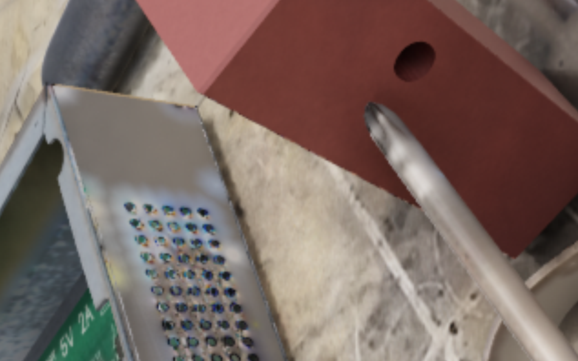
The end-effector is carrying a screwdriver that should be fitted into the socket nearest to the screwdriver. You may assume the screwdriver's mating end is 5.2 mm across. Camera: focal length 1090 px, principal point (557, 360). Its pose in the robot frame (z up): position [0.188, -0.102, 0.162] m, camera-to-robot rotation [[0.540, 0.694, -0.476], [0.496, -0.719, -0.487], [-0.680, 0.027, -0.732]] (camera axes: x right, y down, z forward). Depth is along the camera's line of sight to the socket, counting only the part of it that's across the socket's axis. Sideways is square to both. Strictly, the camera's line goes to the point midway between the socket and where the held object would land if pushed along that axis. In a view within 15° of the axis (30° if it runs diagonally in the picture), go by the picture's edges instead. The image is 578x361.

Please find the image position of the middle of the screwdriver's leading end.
(369, 104)
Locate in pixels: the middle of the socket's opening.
(414, 61)
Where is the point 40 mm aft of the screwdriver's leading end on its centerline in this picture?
(502, 288)
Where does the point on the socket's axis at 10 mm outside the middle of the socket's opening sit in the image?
(446, 99)
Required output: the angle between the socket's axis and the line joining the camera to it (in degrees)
45 degrees
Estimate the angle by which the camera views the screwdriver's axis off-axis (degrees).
46 degrees
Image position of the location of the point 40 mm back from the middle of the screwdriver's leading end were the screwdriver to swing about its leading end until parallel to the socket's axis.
(508, 281)
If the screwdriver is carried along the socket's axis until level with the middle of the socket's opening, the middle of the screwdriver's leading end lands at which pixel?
(356, 88)
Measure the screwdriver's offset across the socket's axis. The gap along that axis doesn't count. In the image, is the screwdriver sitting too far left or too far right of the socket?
Left
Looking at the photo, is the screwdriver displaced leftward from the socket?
Yes
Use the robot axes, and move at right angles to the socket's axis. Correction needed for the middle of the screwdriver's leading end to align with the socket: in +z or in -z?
-z
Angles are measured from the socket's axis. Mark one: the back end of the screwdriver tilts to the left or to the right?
left
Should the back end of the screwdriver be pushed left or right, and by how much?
Right, 2°
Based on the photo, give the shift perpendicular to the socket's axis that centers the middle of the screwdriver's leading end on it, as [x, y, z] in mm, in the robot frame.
[0.0, 6.2, -7.9]
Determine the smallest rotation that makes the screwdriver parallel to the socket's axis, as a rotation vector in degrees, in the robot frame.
[0, 0, 2]
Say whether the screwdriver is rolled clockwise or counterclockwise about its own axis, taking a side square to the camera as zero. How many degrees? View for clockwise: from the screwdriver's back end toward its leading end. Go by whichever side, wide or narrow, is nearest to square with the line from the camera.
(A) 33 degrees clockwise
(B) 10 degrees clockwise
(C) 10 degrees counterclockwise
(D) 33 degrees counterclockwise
D
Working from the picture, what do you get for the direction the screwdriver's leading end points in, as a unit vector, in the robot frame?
[-1.00, 0.03, -0.01]
